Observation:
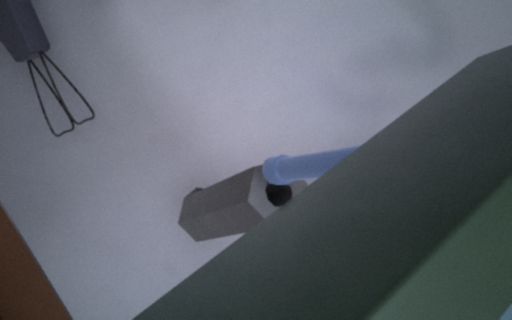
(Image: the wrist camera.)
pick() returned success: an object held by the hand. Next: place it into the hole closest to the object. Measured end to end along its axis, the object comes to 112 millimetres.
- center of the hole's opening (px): (278, 192)
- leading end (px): (273, 170)
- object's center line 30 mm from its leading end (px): (330, 164)
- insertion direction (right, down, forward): [-0.42, 0.20, 0.89]
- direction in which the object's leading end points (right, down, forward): [-0.36, 0.07, 0.93]
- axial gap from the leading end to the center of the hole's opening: 4 mm
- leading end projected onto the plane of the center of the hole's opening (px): (266, 173)
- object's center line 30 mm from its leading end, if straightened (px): (338, 144)
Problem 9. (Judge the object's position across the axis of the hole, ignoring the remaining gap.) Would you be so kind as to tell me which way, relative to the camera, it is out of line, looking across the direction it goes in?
Toward the camera
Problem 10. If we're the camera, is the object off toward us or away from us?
toward us
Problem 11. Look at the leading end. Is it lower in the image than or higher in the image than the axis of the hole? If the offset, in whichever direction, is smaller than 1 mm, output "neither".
higher
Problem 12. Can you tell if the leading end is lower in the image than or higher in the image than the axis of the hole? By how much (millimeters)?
higher, 6 mm
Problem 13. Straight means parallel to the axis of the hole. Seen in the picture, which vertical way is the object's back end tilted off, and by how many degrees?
Down, 6°
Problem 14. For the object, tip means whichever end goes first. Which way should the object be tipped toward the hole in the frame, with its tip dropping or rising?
dropping
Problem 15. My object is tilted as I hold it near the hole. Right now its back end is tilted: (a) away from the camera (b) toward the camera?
b
